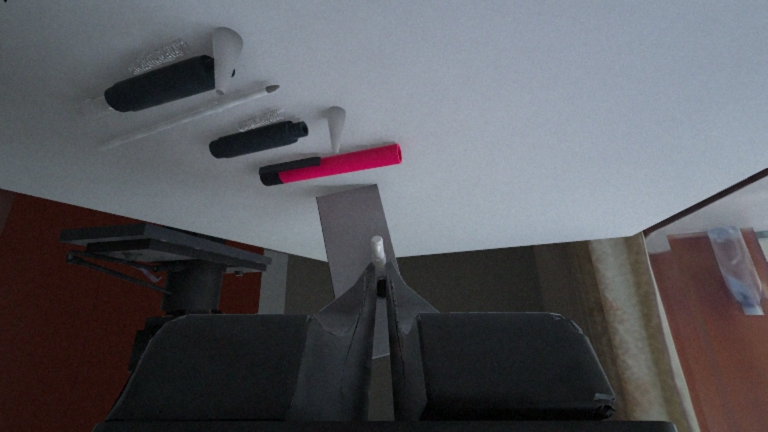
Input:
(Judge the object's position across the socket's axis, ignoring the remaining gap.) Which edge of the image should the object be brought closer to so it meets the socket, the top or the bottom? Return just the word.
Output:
bottom

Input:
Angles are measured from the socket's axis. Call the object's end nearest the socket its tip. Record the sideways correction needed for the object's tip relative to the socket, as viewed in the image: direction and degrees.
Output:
Left, 3°

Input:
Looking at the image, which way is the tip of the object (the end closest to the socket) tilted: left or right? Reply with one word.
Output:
right

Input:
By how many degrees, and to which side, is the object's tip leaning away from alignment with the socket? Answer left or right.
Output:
3 degrees, right

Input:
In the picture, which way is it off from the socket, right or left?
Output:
left

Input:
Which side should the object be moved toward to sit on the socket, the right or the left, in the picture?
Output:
right

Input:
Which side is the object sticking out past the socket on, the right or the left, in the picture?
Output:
left

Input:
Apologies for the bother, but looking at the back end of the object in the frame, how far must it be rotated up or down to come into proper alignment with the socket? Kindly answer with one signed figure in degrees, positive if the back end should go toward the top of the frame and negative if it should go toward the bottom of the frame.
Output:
-28°
